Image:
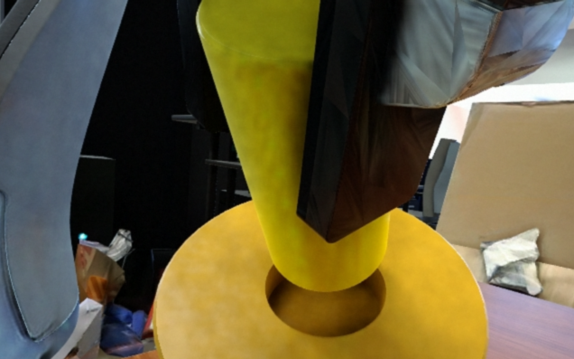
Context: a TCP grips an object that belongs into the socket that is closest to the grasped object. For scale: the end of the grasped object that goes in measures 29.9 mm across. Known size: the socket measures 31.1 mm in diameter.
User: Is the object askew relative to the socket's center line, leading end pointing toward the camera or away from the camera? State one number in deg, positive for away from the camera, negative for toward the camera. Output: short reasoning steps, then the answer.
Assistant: If it were straight, the object would be seen about 47° from end-on
It's seen about 34° from end-on
Its tail end leans 47 - 34 = 13° toward the camera, so its leading end points away from the camera
Answer: 13

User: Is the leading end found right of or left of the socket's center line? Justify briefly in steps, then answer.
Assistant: Leading end at (328, 239), socket at (326, 285)
Gap along the axis ≈ 10.1 mm
Pushed straight in, it lands at (325, 267)
Its miss has a component of 3.0 px left
Scale that way ≈ 3.8 px/mm
Offset = 3.0 / 3.8 = 0.8 mm
Answer: left

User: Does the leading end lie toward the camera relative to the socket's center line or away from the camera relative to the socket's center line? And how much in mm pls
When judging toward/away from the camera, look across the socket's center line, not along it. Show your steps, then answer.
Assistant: Leading end at (328, 239), socket at (326, 285)
Gap along the axis ≈ 10.1 mm
Pushed straight in, it lands at (325, 267)
Its miss has a component of 17.9 px away from the camera
Scale that way ≈ 2.84 px/mm
Offset = 17.9 / 2.84 = 6.3 mm
Answer: 6.3 mm away

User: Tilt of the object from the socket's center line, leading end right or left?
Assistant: right

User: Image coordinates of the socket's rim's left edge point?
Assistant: (265, 279)

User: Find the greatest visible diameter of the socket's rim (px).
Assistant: 121

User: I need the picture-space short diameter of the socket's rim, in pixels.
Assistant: 93

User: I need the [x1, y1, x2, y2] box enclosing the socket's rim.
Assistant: [265, 243, 386, 336]

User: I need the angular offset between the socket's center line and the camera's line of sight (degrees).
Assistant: 41

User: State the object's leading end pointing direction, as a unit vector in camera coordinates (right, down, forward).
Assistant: [0.02, 0.60, 0.80]

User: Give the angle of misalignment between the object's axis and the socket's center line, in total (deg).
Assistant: 15
